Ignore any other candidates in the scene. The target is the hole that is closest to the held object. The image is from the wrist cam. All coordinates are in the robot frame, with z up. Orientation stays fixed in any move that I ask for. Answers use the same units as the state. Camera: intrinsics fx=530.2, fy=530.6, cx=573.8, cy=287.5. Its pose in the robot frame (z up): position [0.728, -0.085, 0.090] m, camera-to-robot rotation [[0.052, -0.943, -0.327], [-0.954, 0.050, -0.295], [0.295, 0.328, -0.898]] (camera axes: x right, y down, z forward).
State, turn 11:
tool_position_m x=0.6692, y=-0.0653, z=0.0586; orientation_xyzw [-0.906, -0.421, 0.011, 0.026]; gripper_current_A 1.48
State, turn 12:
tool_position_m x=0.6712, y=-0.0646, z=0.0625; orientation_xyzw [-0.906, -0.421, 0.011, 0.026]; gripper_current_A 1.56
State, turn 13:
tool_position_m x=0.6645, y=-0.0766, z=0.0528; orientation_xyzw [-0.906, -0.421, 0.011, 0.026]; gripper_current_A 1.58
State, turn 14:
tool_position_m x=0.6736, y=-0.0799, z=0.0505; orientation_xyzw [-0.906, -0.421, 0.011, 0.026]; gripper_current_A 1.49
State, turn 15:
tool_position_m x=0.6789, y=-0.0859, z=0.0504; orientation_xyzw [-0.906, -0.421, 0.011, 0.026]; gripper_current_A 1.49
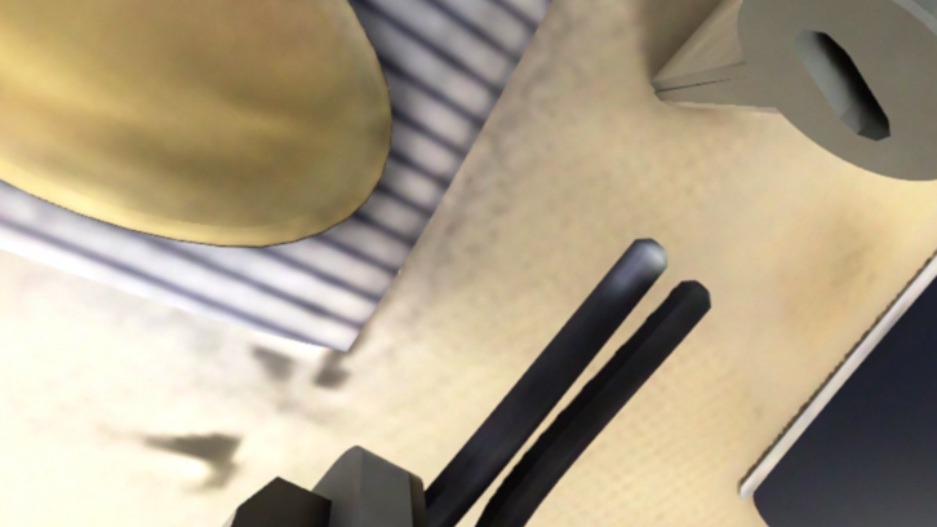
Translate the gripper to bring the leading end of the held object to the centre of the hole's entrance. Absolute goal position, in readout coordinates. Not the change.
x=0.6971, y=-0.1002, z=0.0522
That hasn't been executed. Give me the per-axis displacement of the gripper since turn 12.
x=0.0077, y=-0.0213, z=-0.0121
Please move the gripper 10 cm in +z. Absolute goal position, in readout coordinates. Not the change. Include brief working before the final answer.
Now at x=0.6789, y=-0.0859, z=0.0504
Move by x=0.0000, y=0.0000, z=0.1000
x: 0.6789 + 0.0000 = 0.6789
y: -0.0859 + 0.0000 = -0.0859
z: 0.0504 + 0.1000 = 0.1504
Final answer: x=0.6789, y=-0.0859, z=0.1504
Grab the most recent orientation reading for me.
[-0.906, -0.421, 0.011, 0.026]
